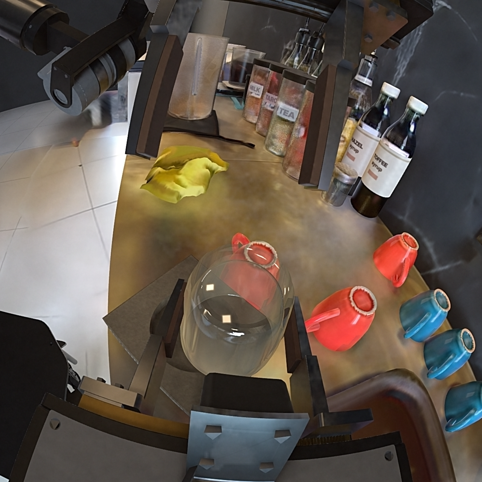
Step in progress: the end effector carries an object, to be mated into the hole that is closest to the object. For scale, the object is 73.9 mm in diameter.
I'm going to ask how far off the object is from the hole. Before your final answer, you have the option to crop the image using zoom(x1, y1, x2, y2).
zoom(70, 192, 360, 482)
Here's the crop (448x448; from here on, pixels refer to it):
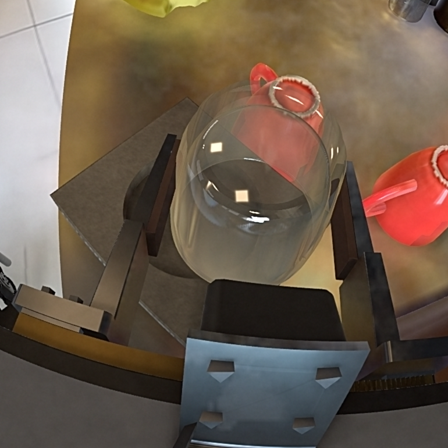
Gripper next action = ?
Tilt the object's tail end 2° right and 3° away from the camera, pivoting on its lower end. Move the object 27 mm left and 3 mm away from the camera. Then slide it straight in.
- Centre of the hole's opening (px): (193, 210)
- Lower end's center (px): (244, 220)
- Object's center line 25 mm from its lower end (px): (250, 203)
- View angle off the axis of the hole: 22°
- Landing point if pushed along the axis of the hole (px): (242, 227)
